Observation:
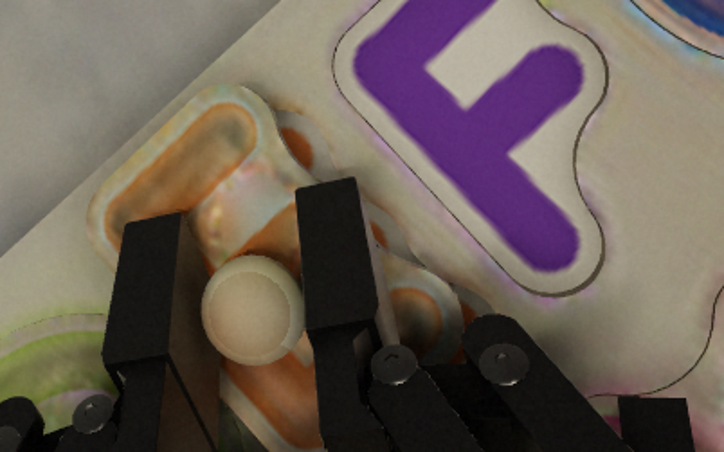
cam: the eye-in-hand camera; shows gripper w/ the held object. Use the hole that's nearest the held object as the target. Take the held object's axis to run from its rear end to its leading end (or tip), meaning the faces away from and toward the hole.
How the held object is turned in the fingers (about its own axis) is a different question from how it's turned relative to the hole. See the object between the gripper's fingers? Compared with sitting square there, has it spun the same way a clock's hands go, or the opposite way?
It has spun the opposite way to a clock's hands, by 32°.
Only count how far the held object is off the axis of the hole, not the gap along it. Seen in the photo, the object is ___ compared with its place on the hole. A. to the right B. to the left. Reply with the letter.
B
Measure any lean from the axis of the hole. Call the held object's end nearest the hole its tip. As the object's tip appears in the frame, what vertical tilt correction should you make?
Tip tilted up
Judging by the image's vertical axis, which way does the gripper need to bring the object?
Down
